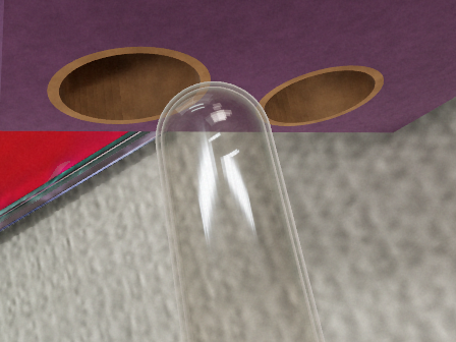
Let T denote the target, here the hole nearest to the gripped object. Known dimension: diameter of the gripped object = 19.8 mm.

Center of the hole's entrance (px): (132, 90)
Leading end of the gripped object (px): (204, 90)
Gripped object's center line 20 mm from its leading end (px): (224, 195)
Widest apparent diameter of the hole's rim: 141 px
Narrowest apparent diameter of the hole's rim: 66 px
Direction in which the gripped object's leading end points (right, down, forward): [-0.19, -0.89, 0.42]
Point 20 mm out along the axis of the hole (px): (144, 197)
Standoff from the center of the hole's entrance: 2.7 mm
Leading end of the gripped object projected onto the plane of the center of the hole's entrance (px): (202, 77)
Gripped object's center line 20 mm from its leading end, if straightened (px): (223, 197)
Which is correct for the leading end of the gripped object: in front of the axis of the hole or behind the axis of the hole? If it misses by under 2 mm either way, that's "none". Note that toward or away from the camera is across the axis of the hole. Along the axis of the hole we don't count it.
none
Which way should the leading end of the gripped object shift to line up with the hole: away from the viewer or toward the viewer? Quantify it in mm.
1.5 mm away
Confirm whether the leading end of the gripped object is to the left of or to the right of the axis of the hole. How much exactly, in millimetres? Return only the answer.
12.8 mm right
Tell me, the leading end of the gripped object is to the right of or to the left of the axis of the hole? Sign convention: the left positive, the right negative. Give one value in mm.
-12.8
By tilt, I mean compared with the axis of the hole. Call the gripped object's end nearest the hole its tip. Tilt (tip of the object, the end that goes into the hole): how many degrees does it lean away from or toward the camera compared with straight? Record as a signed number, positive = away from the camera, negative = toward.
4°
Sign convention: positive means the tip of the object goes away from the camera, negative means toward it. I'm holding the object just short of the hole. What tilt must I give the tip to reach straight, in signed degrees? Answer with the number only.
-4
